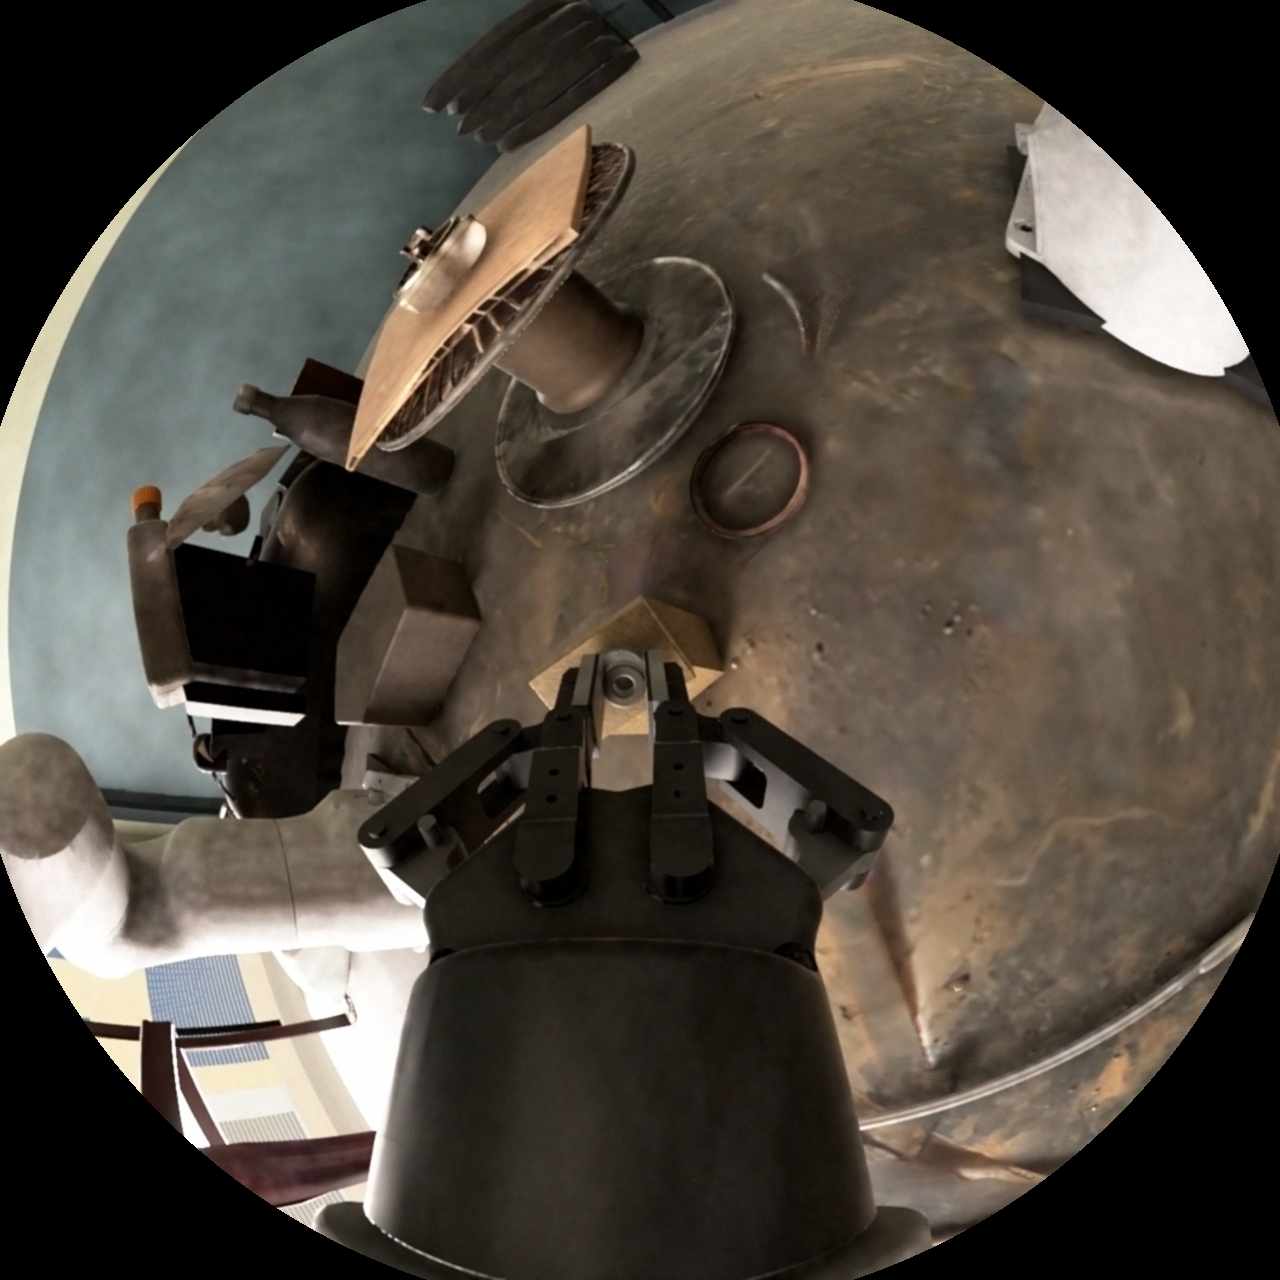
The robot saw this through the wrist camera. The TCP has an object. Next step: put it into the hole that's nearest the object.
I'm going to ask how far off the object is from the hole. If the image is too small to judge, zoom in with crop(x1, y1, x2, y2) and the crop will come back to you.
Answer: crop(570, 620, 690, 740)
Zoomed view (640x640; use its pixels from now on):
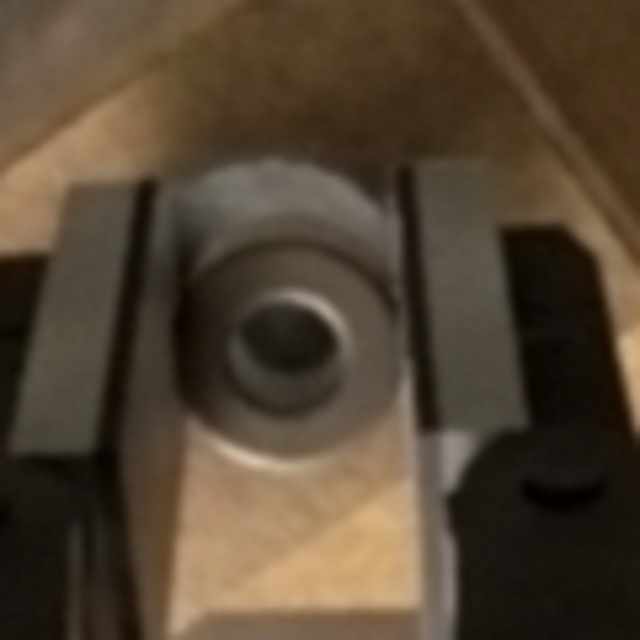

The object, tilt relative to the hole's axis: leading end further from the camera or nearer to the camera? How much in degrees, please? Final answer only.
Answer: Further, 7°

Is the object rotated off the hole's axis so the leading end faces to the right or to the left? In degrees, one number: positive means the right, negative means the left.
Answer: 1

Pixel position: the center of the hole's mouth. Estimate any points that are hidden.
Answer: (272, 298)

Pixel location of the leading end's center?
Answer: (291, 322)

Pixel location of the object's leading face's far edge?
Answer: (281, 432)

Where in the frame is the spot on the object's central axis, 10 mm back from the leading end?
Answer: (286, 353)

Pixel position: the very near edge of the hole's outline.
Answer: (284, 161)

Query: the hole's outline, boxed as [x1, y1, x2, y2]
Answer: [129, 161, 415, 430]

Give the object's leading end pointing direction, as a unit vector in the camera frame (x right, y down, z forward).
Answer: [0.00, -0.13, 0.99]

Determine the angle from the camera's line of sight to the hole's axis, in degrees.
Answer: 20°

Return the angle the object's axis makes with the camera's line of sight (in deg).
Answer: 13°

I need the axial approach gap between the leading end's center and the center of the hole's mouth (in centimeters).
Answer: 0.4 cm

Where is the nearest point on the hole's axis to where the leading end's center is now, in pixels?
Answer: (270, 318)

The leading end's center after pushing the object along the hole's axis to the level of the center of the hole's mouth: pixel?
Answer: (293, 303)
